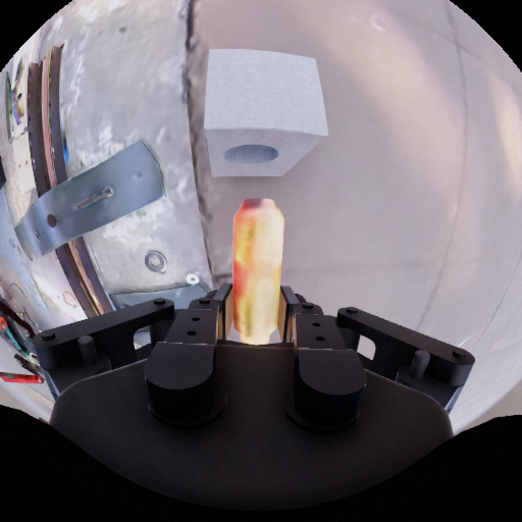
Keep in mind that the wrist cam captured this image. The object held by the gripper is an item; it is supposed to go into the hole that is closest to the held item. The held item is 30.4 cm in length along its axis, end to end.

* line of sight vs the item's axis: 82 degrees
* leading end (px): (259, 200)
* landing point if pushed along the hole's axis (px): (257, 158)

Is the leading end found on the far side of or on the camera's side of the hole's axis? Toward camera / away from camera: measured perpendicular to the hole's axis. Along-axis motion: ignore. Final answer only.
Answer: far side
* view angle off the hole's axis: 70 degrees
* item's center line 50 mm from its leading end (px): (255, 289)

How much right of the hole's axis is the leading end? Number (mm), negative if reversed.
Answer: 4

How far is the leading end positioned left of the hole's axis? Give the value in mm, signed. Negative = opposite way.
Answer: -4
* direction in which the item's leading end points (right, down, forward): [0.04, -0.99, -0.12]
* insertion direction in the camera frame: [-0.04, -0.99, -0.12]

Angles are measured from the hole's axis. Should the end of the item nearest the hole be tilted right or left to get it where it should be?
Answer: left
